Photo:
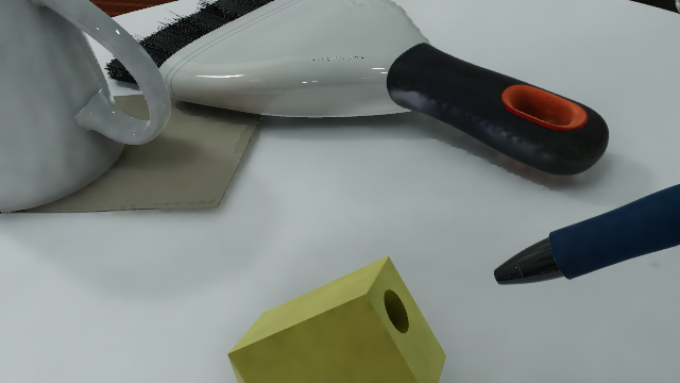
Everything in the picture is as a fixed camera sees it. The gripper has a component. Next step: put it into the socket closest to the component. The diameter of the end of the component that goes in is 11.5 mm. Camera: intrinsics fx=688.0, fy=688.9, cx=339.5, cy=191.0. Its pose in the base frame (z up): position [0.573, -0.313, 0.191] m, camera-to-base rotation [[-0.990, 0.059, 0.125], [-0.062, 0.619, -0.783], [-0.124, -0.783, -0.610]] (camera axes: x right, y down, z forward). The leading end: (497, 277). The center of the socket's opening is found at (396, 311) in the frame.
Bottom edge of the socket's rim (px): (405, 333)
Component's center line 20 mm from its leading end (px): (578, 249)
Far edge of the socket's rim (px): (404, 307)
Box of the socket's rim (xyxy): [383, 289, 408, 333]
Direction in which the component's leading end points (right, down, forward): [-0.81, 0.37, 0.45]
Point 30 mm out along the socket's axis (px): (500, 268)
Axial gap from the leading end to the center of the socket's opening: 29.8 mm
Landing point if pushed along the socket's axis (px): (391, 320)
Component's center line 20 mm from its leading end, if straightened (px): (577, 244)

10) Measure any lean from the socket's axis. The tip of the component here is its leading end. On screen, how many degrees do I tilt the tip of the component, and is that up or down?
3°, down

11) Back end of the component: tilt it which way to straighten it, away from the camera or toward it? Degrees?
Away from the camera, 3°

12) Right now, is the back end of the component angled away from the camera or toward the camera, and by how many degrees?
Toward the camera, 3 degrees

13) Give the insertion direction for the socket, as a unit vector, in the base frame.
[0.88, 0.00, -0.47]

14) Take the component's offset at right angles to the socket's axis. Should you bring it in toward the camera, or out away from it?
Out away from it

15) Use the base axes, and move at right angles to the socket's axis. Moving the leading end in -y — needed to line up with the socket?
Yes

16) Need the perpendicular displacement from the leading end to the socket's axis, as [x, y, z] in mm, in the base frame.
[-1.2, -5.3, -2.3]

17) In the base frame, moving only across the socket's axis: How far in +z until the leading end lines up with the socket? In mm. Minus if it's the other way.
-2.3
